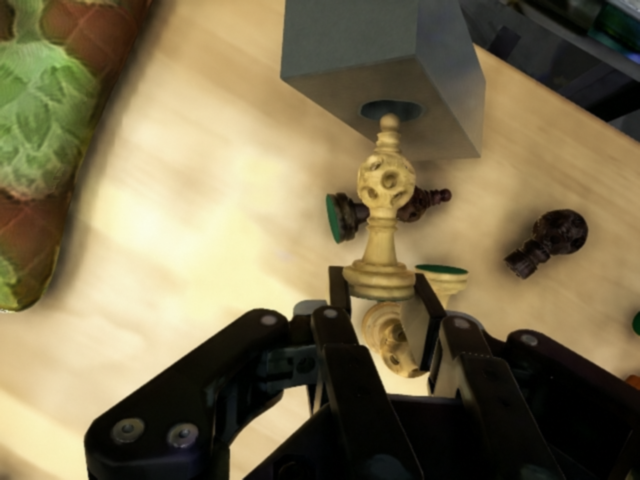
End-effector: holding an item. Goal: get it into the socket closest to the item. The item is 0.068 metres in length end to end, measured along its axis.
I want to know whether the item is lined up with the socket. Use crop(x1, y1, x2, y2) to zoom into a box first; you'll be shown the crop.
crop(270, 30, 570, 330)
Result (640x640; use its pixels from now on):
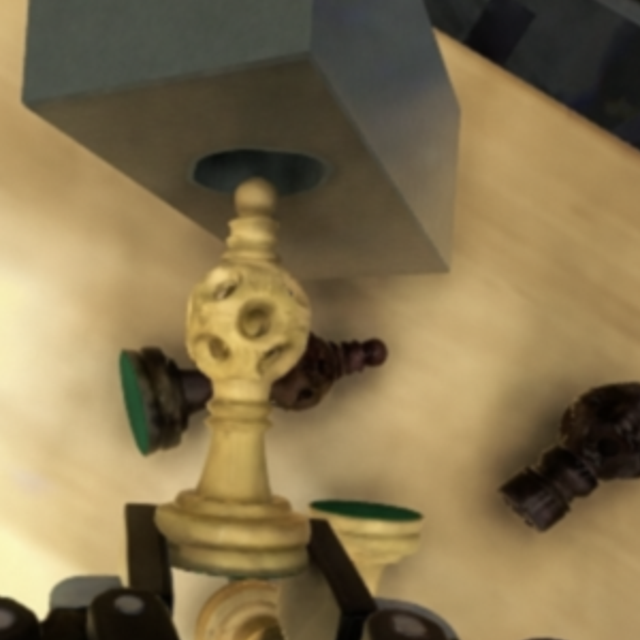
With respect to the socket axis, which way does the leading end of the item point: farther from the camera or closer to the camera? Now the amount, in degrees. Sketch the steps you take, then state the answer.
If it were straight, the item would be seen about 71° from end-on
It's seen about 76° from end-on
Its rear end leans 76 - 71 = 5° farther from the camera, so its leading end points closer to the camera
Answer: 5 degrees closer
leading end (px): (257, 178)
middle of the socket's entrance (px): (258, 174)
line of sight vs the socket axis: 71 degrees
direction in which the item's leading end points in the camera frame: [0.06, -1.00, -0.07]
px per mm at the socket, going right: 5.8
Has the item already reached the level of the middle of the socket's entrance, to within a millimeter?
yes
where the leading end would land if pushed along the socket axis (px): (257, 174)
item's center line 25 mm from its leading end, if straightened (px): (247, 320)
